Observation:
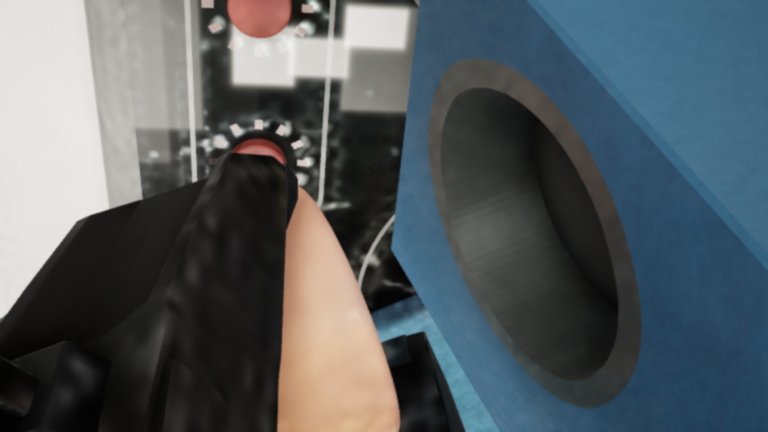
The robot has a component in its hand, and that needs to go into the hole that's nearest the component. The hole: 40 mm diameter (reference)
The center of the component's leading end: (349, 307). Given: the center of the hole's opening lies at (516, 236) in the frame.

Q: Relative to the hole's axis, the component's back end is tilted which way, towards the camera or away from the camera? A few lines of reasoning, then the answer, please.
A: Leading end at (349, 307)
10 mm back along its center line: (281, 335)
If it were straight, that would be at (282, 334)
The difference has a component of 0.8 px away from the camera
At about 1.03 px/mm, that's 0.8 / 1.03 = 0.8 mm
Its back end leans asin(0.8 / 10) = 5° that way, so its leading end points towards the camera
So: away
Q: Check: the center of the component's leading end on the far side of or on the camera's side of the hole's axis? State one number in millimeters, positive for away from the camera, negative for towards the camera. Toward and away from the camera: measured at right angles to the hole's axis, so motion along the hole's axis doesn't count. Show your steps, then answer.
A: Leading end at (349, 307), hole at (516, 236)
Gap along the axis ≈ 21.2 mm
Pushed straight in, it lands at (480, 253)
Its miss has a component of 40.2 px away from the camera
Scale that way ≈ 3.01 px/mm
Offset = 40.2 / 3.01 = 13.4 mm
So: 13.4
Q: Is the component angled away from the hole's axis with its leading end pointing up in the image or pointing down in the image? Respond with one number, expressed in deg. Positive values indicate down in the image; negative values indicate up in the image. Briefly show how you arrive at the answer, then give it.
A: Leading end at (349, 307)
10 mm back along its center line: (281, 335)
If it were straight, that would be at (282, 334)
The difference has a component of 0.8 px down in the image
At about 7.43 px/mm, that's 0.8 / 7.43 = 0.1 mm
Its back end leans asin(0.1 / 10) = 1° that way, so its leading end points up in the image
So: -1
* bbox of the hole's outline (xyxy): [440, 87, 618, 380]
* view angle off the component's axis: 81 deg
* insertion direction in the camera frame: [0.89, -0.33, 0.30]
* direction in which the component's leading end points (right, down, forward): [0.90, -0.36, 0.23]
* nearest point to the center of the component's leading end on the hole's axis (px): (371, 294)
